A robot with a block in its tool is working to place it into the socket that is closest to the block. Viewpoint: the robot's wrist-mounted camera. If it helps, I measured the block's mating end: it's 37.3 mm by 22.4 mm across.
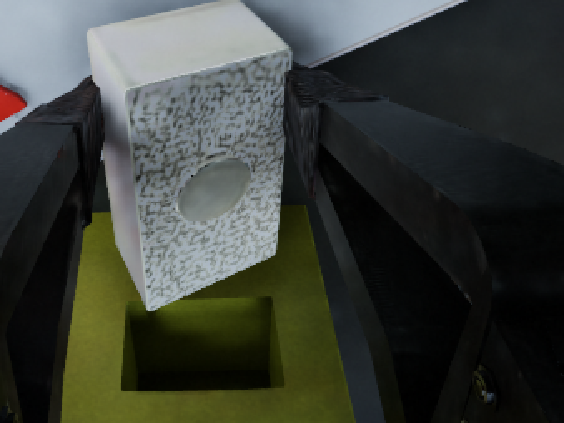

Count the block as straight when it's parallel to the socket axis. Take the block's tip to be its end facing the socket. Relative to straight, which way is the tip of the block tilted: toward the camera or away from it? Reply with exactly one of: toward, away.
away

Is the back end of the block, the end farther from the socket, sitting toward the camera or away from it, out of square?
Toward the camera

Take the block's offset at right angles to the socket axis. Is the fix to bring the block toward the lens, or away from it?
Toward the lens, 20 mm.

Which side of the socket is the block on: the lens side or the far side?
the far side

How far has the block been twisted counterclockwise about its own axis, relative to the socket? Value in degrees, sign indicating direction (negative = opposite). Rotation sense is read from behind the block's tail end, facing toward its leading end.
25

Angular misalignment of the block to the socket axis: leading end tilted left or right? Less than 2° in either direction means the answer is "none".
none

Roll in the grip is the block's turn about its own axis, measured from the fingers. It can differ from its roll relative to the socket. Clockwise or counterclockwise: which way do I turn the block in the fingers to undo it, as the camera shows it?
clockwise

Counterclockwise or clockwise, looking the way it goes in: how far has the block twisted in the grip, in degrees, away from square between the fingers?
counterclockwise, 22 degrees
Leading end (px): (194,249)
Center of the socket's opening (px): (200,342)
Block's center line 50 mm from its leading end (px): (186,109)
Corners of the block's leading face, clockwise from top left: (115,244), (234,195), (276,255), (147,313)
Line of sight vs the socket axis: 30°
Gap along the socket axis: 10 mm
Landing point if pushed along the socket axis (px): (196,273)
